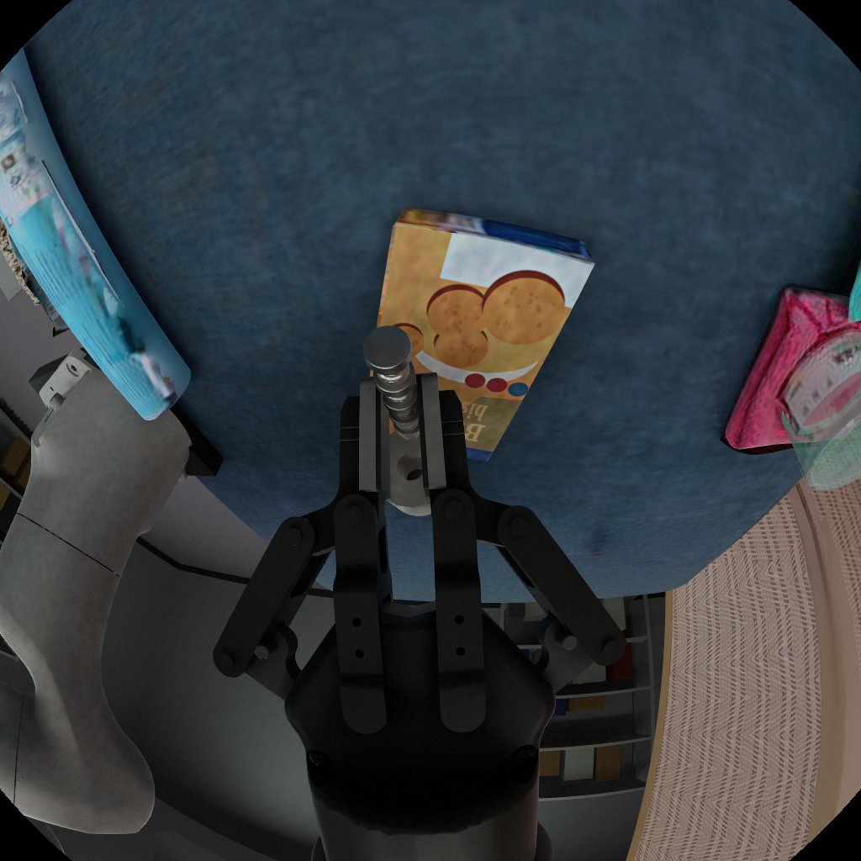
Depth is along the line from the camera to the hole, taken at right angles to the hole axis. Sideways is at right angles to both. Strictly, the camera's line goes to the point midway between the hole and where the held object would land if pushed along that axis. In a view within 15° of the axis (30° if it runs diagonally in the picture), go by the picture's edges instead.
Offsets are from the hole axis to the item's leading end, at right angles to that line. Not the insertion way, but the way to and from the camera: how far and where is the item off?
9.1 mm too far from the camera
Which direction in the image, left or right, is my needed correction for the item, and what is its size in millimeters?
Left, 6.9 mm
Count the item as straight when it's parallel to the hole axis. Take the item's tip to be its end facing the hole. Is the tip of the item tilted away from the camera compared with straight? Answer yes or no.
yes
